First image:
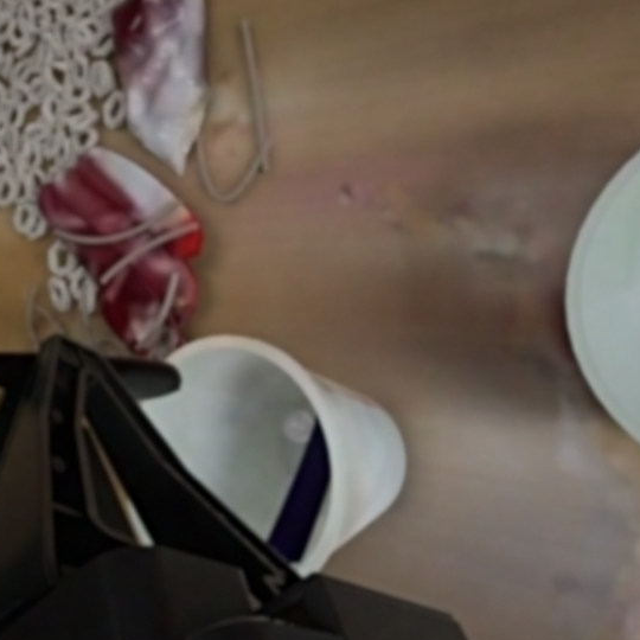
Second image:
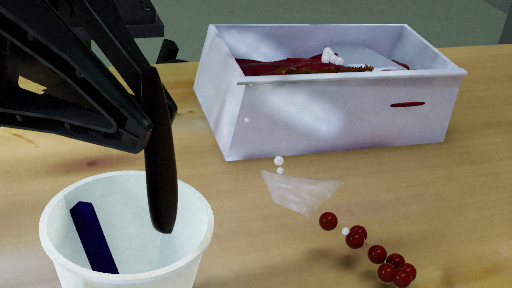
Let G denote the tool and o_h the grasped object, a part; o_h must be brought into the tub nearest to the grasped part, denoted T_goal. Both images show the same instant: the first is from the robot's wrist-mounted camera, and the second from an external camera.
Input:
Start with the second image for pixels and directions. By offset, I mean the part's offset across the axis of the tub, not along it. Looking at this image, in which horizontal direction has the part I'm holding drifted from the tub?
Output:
To the right.
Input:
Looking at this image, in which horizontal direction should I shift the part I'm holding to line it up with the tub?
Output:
To the left.
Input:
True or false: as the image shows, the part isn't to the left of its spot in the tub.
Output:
True
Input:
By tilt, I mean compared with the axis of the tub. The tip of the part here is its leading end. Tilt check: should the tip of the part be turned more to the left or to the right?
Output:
left
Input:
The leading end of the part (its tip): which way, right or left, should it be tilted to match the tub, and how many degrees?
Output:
Left, 5°
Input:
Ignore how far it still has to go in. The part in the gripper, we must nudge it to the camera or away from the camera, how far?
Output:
Away from the camera, 20.0 mm.
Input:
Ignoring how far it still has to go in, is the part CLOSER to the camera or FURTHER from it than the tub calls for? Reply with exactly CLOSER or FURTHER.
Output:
CLOSER
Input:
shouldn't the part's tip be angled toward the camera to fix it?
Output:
yes
